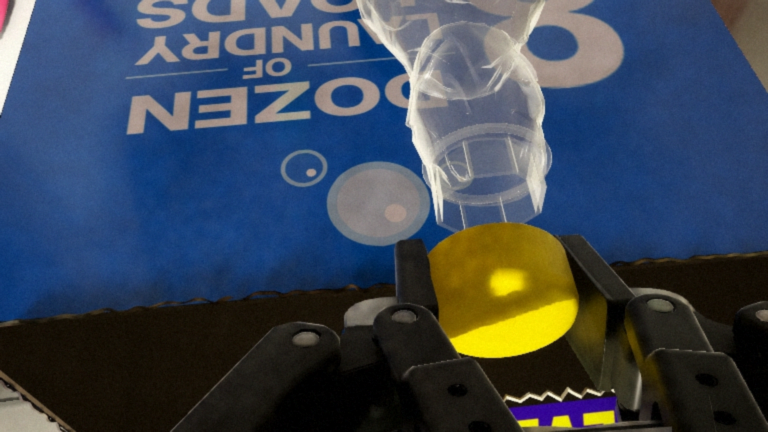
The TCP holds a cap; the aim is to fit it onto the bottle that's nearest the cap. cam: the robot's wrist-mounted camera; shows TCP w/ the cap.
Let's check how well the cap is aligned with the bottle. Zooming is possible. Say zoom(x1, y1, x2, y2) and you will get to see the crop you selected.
zoom(370, 110, 650, 390)
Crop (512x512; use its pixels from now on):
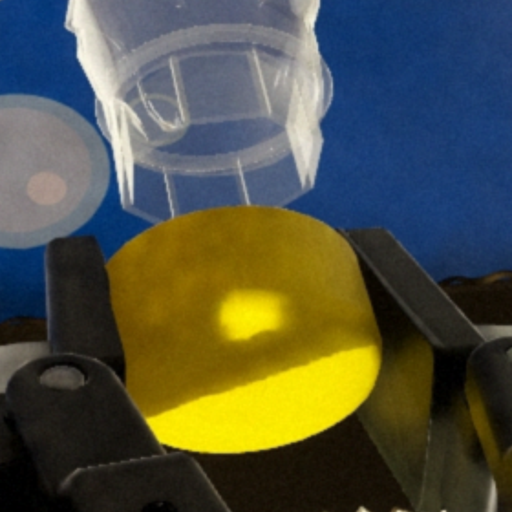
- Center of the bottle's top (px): [220, 176]
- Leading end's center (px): [225, 289]
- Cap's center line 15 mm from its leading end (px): [245, 384]
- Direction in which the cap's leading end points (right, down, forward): [-0.06, -0.74, 0.67]
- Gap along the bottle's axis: 21 mm
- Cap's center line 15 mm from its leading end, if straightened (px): [246, 391]
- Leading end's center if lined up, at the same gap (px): [247, 299]
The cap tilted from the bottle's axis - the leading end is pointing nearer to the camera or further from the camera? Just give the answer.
Further
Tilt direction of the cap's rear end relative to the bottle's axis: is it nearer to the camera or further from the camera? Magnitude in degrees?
Nearer, 7 degrees
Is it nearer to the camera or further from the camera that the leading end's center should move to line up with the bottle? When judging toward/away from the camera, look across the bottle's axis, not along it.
Further
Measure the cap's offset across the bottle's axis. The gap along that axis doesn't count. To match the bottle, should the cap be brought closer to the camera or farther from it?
Farther
